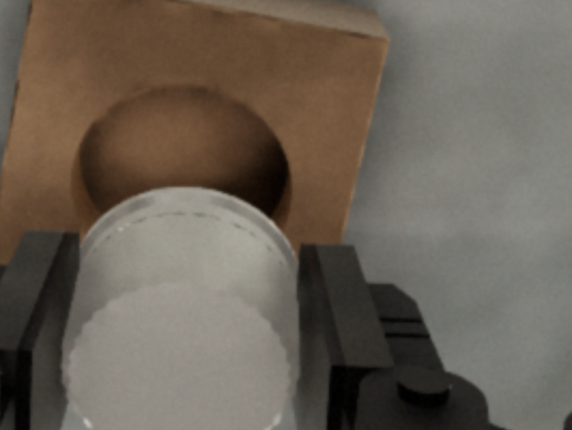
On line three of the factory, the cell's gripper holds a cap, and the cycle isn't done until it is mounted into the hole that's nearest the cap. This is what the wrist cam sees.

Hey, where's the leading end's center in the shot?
(187, 289)

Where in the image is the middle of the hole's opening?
(181, 189)

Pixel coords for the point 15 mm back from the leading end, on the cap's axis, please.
(182, 359)

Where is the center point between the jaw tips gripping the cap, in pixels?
(185, 328)

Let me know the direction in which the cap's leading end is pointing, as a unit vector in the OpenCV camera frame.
[0.01, -0.30, 0.96]

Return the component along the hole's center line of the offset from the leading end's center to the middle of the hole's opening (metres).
0.0239 m

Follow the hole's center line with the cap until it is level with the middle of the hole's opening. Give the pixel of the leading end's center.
(192, 214)

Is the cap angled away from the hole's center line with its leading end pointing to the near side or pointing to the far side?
near side

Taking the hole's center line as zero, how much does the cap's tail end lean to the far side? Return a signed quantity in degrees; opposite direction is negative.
5

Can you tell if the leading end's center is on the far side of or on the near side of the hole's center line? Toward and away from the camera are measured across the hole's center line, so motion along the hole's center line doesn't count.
far side

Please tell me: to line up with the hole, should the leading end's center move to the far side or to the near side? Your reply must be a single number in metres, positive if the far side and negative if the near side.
-0.0041
